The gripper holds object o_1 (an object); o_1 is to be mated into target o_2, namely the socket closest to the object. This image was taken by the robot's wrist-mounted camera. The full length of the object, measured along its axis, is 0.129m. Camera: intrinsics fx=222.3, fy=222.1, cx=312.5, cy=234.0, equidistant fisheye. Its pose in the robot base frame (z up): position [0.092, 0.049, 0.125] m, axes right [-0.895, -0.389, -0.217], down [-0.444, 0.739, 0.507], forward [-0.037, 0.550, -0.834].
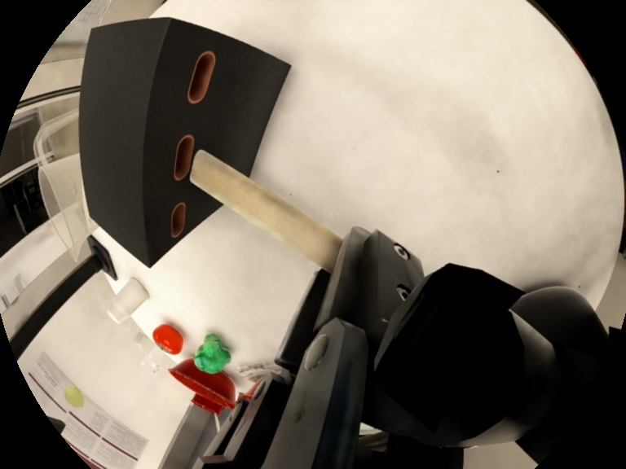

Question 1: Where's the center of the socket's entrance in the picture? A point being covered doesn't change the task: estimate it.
x=183, y=158
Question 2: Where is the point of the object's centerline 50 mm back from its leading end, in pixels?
x=316, y=244
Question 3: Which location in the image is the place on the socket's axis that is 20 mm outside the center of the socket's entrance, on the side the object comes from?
x=229, y=180
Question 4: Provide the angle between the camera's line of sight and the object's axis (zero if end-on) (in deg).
58°
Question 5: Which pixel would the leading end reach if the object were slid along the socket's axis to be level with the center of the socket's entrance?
x=188, y=161
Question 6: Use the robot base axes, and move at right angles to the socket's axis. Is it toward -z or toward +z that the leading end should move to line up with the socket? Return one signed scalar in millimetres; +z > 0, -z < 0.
3
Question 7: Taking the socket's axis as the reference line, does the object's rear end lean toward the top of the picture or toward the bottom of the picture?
down
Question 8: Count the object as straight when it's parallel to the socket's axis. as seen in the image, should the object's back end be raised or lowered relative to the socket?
it should be raised.
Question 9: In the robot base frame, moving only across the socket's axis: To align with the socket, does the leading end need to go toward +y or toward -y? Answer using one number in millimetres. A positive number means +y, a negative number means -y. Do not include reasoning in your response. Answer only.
-2
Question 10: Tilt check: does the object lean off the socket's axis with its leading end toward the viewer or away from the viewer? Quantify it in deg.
0°
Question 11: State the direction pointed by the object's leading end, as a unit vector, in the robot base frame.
[0.99, -0.10, -0.05]
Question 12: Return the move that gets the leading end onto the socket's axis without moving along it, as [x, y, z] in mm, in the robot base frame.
[0.0, -2.3, 2.9]
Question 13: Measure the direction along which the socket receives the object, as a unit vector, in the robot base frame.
[1.00, -0.01, 0.00]
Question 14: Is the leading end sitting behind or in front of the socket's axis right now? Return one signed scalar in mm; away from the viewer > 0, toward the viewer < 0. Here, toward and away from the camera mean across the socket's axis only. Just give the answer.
4
